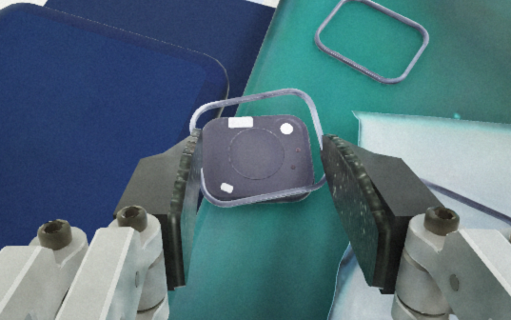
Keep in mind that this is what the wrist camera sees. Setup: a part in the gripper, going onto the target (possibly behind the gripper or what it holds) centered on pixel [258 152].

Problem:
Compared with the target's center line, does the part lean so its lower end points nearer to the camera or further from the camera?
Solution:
further
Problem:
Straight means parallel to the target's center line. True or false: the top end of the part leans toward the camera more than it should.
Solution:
True
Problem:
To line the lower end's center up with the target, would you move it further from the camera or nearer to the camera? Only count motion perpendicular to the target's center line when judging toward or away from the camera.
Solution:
further
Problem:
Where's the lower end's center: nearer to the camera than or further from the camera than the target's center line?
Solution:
nearer
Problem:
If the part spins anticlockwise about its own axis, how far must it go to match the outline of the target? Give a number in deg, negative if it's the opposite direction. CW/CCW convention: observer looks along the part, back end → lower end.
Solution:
-11
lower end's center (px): (258, 146)
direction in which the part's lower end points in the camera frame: [0.03, 0.30, 0.95]
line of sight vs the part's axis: 18°
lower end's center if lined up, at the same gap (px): (259, 138)
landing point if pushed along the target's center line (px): (257, 159)
